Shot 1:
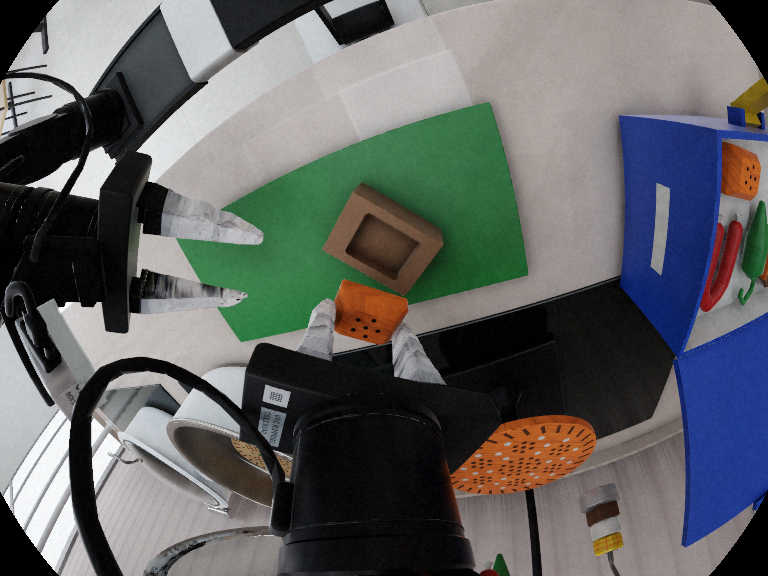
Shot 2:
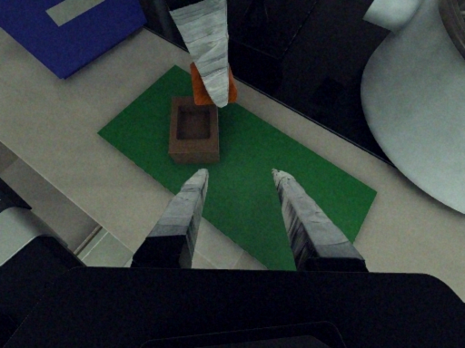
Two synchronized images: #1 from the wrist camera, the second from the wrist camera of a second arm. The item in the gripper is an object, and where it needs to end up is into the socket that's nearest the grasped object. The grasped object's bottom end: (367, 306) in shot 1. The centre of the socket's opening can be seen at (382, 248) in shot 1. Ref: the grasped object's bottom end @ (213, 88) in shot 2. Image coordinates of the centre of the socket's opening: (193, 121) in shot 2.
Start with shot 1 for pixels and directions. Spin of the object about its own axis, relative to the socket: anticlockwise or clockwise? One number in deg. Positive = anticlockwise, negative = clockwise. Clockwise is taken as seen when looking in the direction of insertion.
7
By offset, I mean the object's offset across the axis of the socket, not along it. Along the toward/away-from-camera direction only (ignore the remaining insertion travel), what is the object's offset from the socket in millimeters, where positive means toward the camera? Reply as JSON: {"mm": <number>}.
{"mm": -26.4}
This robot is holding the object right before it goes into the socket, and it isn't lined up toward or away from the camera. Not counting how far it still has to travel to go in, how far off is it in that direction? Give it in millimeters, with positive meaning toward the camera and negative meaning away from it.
-26.4 mm
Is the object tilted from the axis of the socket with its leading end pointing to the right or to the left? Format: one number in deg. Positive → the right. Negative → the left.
-9
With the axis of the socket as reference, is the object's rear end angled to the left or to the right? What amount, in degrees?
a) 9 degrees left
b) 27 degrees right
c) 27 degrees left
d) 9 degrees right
d
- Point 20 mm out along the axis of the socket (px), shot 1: (378, 260)
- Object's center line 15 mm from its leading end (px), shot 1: (365, 323)
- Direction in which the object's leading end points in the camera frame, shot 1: [0.00, -0.63, 0.78]
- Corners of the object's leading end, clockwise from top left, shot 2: (192, 75), (227, 73), (236, 103), (196, 106)
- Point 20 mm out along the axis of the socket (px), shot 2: (189, 109)
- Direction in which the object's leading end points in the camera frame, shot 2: [-0.07, 0.45, 0.89]
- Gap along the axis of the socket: 37.5 mm
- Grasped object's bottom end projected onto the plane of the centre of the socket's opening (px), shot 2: (215, 114)
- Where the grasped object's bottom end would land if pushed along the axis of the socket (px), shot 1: (375, 278)
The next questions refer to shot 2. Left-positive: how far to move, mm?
26.2 mm
